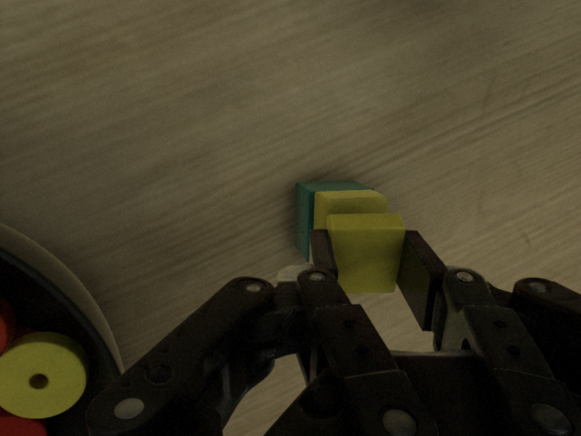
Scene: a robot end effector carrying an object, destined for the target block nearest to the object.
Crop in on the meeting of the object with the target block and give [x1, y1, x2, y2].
[260, 140, 420, 300]
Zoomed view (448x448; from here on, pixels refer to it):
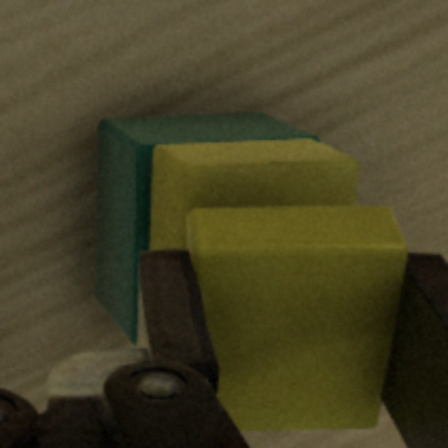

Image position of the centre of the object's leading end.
(279, 297)

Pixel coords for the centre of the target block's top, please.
(270, 267)

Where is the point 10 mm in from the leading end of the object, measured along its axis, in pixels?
(291, 341)

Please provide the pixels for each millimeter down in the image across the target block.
6.3

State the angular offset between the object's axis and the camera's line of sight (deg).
38 degrees

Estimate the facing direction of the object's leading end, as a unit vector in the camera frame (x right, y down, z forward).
[-0.03, -0.55, 0.84]

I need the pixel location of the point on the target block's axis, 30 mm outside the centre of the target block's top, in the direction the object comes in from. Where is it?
(364, 336)

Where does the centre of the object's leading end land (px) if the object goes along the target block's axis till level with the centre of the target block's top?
(254, 278)

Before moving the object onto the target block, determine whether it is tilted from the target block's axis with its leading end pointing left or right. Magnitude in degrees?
Right, 13 degrees

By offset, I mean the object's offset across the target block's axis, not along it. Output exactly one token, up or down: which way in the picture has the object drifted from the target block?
down

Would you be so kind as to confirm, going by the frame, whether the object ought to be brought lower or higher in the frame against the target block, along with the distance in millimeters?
Higher, 1.6 mm

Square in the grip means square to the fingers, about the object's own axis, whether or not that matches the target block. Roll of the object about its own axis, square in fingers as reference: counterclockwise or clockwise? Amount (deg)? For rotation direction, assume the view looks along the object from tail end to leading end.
Counterclockwise, 1 degree

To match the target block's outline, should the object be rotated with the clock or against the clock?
with

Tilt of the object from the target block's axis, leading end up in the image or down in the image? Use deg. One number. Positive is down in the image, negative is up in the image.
-18

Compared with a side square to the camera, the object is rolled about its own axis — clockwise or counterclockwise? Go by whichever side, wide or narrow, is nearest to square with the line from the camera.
Clockwise
